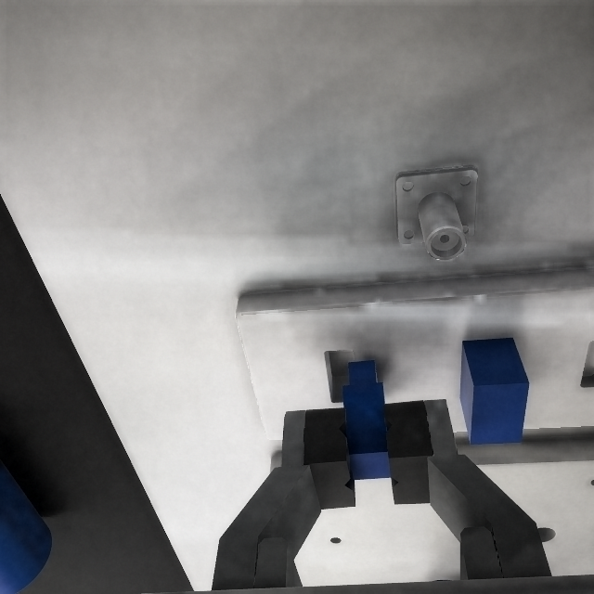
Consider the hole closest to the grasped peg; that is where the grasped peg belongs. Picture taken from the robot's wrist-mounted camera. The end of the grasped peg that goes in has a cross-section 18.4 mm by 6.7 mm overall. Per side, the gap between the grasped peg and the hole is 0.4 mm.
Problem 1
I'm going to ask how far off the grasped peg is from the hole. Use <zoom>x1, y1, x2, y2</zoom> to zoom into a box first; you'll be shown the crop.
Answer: <zoom>290, 320, 460, 490</zoom>
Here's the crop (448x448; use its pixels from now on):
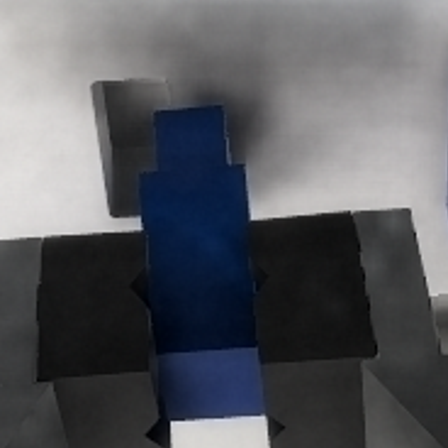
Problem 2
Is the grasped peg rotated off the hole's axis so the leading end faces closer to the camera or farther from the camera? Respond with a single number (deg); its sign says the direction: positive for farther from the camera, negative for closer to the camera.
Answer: -0.4
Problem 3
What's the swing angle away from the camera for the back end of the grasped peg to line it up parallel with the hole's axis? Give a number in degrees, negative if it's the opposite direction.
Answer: -0.4
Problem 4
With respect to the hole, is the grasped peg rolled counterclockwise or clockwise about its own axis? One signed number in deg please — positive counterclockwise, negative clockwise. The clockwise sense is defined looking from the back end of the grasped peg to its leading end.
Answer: 1.9
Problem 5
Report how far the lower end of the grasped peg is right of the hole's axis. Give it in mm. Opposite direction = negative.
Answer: 6
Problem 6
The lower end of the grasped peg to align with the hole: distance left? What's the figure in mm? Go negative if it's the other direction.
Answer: 6
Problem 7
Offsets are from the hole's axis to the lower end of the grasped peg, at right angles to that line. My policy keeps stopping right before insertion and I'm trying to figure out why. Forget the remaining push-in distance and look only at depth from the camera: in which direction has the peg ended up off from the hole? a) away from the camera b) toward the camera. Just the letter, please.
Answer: a
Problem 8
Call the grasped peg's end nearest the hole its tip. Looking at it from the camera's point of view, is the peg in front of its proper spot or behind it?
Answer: behind
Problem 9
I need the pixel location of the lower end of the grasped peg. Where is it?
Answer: (198, 173)
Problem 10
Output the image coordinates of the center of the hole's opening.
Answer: (137, 150)
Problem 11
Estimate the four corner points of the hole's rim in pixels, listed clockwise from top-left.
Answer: (89, 82), (166, 77), (181, 214), (110, 218)
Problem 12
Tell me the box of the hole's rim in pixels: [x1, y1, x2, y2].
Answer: [89, 77, 181, 218]
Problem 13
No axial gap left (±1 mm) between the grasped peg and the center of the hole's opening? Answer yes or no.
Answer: no
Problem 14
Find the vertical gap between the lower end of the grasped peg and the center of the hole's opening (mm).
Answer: 3
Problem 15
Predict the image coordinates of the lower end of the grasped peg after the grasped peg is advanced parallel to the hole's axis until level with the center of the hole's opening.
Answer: (197, 154)
